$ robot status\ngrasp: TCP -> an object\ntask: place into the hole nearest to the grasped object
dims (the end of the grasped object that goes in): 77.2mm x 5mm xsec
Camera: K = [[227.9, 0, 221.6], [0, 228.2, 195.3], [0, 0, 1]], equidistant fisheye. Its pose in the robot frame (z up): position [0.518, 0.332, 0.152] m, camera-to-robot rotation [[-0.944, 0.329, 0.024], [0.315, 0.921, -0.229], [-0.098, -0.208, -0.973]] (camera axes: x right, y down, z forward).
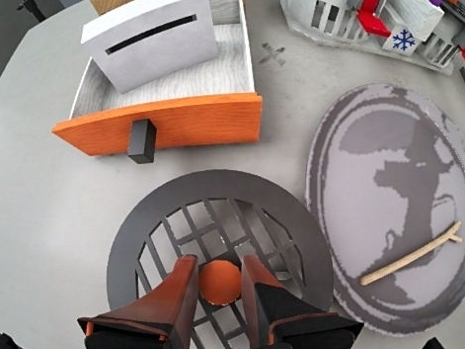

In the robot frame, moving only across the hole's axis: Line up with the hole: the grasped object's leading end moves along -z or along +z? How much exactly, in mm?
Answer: +z, 28 mm
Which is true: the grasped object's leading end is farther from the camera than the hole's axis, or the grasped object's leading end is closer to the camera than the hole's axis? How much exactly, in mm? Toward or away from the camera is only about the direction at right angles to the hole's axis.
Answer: farther, 30 mm
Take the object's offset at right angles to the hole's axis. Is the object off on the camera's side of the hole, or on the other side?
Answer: the other side
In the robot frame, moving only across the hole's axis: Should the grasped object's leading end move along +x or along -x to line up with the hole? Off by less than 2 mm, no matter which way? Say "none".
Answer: -x
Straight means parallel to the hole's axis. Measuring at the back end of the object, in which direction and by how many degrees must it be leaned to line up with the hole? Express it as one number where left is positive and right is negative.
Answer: +8°
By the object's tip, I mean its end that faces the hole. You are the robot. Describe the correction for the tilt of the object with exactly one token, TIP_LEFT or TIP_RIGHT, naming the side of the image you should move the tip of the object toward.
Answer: TIP_RIGHT
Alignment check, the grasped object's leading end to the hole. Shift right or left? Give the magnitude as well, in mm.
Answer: right, 11 mm
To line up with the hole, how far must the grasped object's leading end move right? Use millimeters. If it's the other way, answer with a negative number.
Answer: +11
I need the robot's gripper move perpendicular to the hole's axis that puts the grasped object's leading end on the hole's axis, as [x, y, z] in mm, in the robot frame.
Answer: [-16.8, 0.0, 27.8]
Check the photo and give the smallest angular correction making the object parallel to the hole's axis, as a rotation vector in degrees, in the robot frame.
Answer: [-4, 0, -9]
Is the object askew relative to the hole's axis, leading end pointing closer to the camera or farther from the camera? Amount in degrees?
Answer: farther, 6 deg
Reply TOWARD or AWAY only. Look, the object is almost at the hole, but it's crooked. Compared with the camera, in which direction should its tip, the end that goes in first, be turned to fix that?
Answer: TOWARD
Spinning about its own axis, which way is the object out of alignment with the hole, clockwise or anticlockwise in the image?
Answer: It's out clockwise.
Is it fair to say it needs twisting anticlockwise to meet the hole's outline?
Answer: Yes
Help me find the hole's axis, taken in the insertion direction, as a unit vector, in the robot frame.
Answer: [0.00, -1.00, 0.00]
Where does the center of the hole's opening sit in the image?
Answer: (149, 32)
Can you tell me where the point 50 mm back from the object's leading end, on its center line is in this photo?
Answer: (202, 246)
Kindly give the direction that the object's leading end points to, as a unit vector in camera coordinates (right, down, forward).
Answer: [-0.45, -0.84, 0.30]
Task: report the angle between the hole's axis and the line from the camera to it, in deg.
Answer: 32 deg
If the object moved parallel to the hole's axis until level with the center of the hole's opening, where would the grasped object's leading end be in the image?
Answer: (143, 60)
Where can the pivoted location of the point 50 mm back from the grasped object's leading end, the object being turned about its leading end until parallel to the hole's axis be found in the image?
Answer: (192, 251)
